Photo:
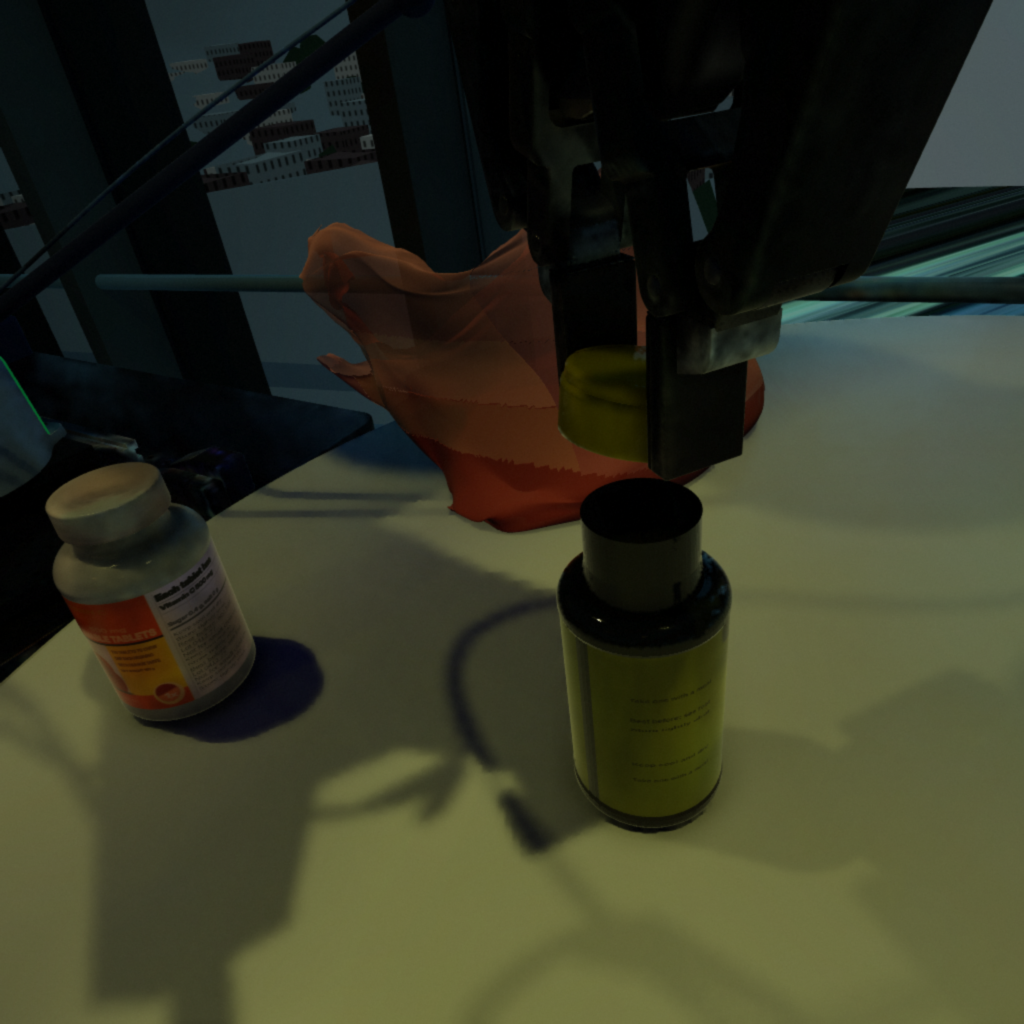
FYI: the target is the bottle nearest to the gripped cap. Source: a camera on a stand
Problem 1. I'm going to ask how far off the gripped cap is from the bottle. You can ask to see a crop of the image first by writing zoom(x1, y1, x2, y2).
zoom(500, 360, 800, 660)
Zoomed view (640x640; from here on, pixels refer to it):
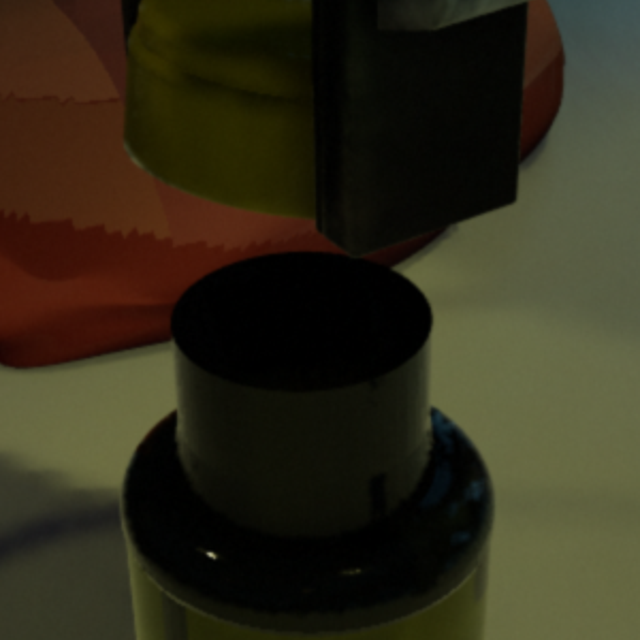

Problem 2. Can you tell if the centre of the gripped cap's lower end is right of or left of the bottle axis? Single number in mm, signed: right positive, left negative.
-1

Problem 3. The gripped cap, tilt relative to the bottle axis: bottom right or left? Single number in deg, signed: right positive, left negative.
-9.1

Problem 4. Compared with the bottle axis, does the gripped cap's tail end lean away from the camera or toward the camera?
away

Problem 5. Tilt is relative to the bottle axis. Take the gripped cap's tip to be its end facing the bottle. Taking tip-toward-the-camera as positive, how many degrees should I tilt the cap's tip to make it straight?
-6.3 degrees
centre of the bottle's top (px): (299, 317)
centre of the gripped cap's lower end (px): (290, 151)
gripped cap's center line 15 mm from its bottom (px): (308, 28)
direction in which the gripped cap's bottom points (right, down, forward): [-0.06, 0.88, 0.46]
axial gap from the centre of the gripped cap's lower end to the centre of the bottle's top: 23 mm
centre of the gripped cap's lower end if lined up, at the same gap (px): (295, 152)
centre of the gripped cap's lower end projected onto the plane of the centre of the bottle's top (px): (294, 316)
